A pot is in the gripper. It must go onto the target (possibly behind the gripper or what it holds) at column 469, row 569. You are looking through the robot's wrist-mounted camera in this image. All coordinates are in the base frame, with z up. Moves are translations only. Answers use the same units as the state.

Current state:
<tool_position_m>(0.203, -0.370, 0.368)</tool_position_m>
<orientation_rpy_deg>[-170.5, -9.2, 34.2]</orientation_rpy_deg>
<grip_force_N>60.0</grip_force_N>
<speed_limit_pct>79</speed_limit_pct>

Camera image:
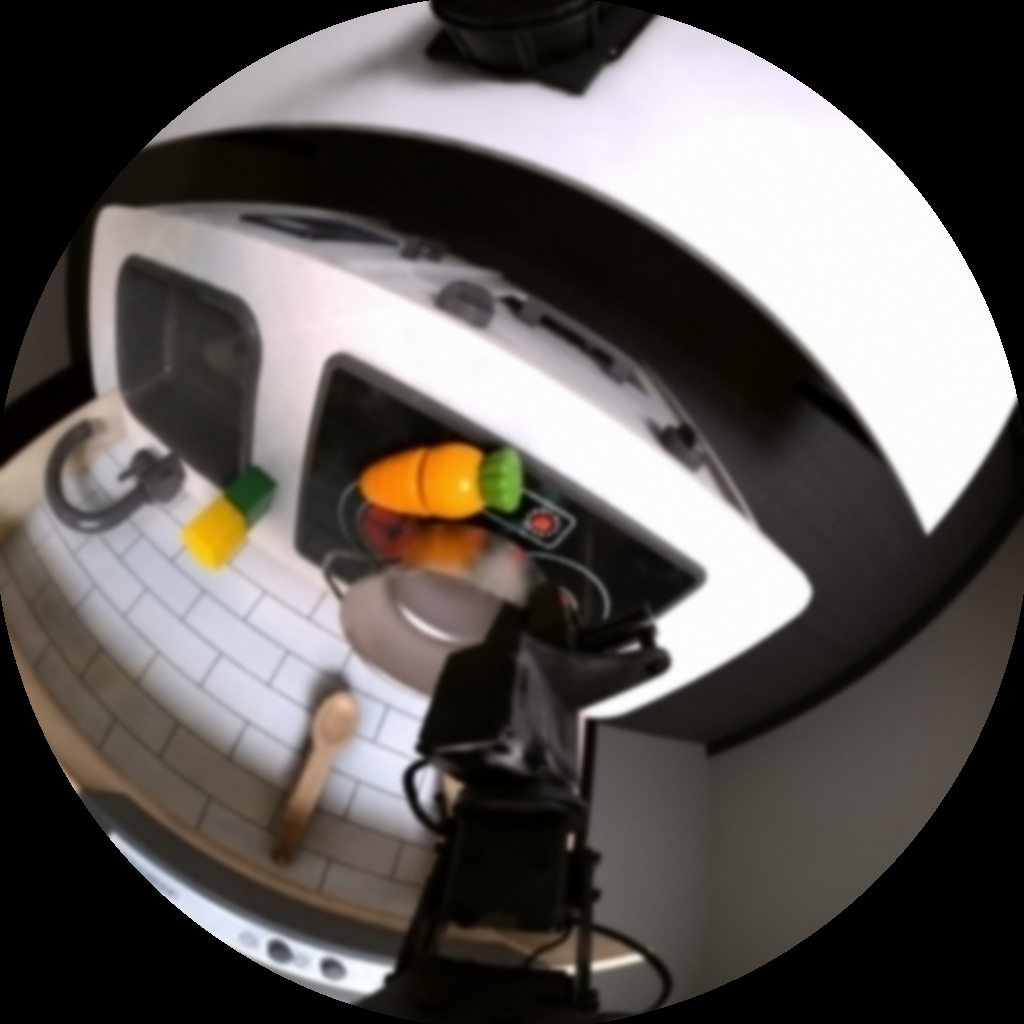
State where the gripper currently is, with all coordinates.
(0.203, -0.370, 0.368)
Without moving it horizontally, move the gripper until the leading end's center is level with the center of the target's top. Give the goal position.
(0.203, -0.370, 0.343)
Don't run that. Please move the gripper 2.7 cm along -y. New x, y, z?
(0.203, -0.397, 0.368)
